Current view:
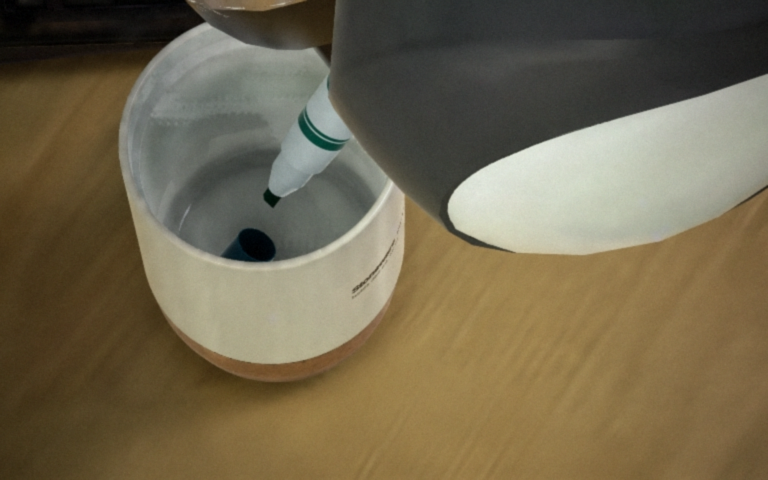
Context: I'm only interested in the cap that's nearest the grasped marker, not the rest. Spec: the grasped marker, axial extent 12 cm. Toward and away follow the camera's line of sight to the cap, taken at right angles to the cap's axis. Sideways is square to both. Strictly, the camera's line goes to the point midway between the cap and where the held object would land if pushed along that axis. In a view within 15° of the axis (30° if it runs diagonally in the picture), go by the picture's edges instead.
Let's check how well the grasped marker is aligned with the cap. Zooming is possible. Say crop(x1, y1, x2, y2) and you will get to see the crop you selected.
crop(170, 150, 310, 290)
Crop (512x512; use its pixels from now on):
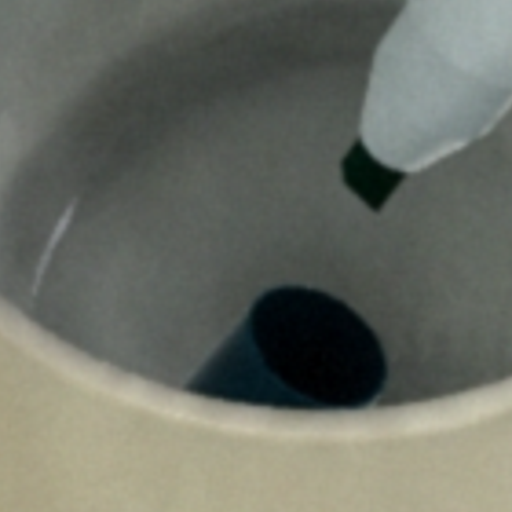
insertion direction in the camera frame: [-0.47, 0.60, 0.65]
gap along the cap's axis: 21.6 mm
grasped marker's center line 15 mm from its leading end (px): [442, 91]
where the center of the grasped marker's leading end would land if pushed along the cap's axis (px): [252, 348]
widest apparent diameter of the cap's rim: 148 px
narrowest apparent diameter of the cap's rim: 98 px
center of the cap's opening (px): [317, 346]
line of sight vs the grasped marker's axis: 50°
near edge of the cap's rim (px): [288, 387]
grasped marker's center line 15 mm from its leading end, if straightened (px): [438, 92]

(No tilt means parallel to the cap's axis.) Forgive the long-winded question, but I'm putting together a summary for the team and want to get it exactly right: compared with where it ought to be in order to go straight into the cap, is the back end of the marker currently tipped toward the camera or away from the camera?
Away

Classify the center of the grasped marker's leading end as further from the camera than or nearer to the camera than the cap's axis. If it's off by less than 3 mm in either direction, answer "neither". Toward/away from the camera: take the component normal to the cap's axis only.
nearer

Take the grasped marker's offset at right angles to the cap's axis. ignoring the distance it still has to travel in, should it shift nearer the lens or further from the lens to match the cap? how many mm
further from the lens, 5.3 mm
